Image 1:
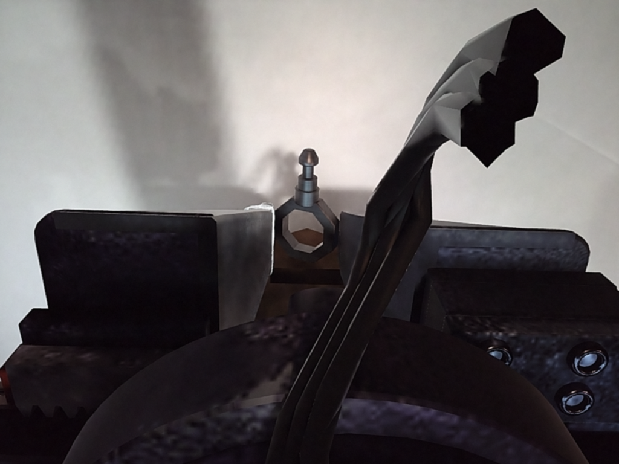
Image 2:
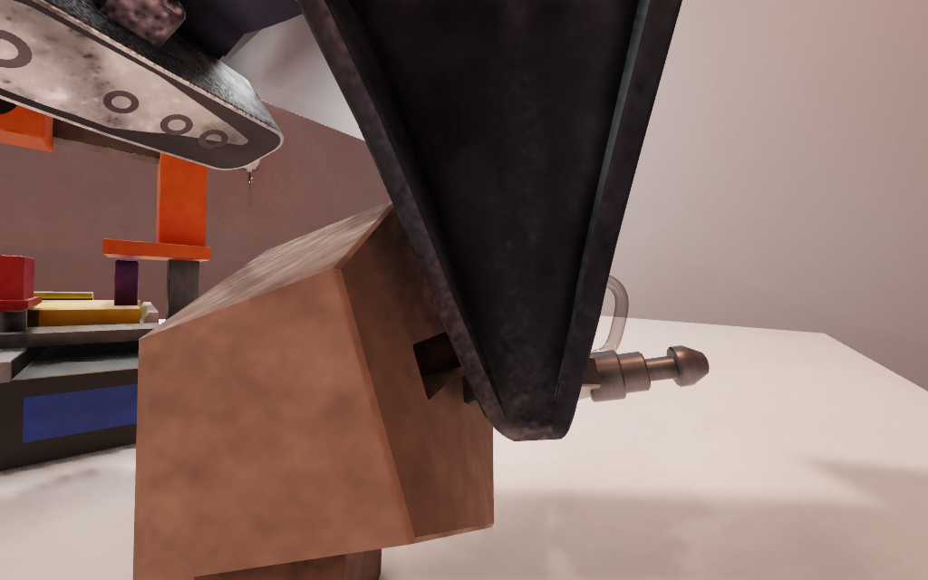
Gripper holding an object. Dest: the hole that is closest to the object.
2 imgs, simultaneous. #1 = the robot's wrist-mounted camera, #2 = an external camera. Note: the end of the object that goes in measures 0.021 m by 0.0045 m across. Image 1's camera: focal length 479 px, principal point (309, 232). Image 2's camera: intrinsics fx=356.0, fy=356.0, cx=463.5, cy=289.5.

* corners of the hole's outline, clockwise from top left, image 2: (412, 344), (456, 327), (467, 364), (427, 400)
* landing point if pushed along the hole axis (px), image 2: (459, 395)
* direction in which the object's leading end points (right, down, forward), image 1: [-0.05, 0.89, 0.45]
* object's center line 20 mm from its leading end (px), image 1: (306, 201)
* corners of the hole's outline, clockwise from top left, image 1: (270, 267), (345, 269), (347, 285), (268, 283)
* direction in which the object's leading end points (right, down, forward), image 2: [-0.95, 0.19, 0.24]
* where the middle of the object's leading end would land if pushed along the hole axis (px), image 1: (303, 262)
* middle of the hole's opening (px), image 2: (445, 356)

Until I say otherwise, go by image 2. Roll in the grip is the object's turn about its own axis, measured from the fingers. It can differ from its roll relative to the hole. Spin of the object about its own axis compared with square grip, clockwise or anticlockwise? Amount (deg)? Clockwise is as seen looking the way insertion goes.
clockwise, 25°
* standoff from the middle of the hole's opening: 2.1 mm

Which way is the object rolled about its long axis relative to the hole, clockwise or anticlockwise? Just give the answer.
clockwise

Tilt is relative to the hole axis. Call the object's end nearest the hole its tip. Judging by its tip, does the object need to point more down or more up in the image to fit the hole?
down

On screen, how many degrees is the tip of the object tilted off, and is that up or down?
6°, up
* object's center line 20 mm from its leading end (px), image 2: (590, 377)
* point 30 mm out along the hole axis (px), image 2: (624, 306)
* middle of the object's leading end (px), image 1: (304, 257)
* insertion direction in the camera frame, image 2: [-0.93, 0.30, 0.23]
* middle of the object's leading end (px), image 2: (470, 393)

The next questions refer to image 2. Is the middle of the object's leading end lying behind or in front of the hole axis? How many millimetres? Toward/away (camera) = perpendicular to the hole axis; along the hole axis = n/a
behind, 2.4 mm

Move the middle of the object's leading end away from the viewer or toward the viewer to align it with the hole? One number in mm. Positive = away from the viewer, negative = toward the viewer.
-2.4
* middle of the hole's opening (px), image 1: (307, 276)

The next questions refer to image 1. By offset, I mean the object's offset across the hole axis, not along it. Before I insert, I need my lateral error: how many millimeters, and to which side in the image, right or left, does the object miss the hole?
1.5 mm, left

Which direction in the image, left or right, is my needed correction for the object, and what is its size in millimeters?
Right, 1.5 mm

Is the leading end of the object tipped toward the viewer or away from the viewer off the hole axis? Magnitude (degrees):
toward, 6°
